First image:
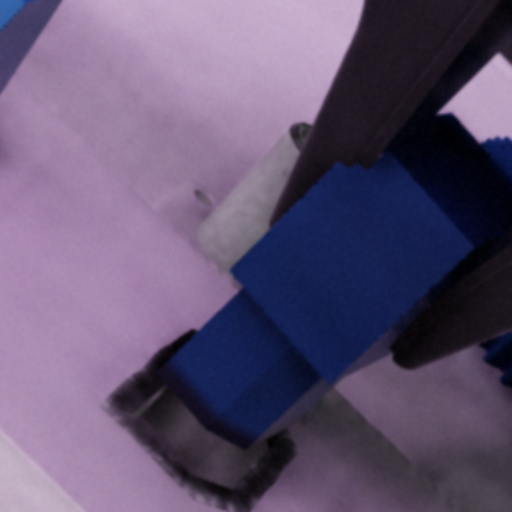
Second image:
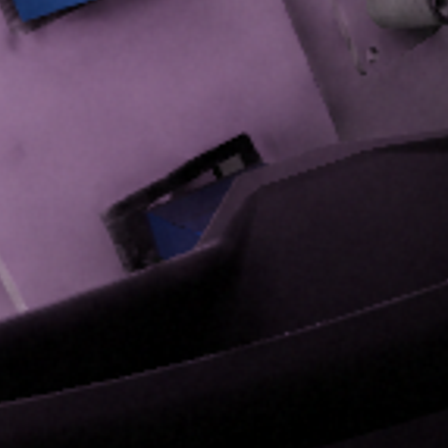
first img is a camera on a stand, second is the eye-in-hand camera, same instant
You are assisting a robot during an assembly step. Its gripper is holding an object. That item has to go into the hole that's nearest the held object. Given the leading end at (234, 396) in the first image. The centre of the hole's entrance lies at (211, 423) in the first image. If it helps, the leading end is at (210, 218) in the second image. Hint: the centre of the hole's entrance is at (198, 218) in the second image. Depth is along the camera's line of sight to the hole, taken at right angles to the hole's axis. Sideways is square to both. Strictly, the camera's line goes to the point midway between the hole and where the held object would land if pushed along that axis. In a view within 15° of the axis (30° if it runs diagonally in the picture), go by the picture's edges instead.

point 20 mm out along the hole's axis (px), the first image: (372, 260)
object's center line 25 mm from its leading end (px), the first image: (447, 190)
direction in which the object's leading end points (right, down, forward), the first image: [-0.67, 0.62, 0.40]
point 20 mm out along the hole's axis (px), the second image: (278, 245)
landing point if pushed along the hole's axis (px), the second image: (200, 214)
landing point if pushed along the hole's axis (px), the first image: (211, 419)
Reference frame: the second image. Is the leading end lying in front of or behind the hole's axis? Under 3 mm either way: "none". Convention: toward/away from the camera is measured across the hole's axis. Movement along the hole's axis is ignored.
none
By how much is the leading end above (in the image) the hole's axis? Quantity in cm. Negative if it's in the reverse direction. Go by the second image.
0.05
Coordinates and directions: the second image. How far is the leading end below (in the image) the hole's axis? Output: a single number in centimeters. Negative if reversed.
-0.05
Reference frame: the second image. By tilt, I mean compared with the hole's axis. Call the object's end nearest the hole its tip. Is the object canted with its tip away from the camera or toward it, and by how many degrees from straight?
Tip toward the camera, 2.4°
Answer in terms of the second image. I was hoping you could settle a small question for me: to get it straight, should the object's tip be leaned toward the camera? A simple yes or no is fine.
No
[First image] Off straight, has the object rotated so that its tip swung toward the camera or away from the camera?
Toward the camera
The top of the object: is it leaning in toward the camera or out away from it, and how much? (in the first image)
Out away from the camera, 1.9 degrees
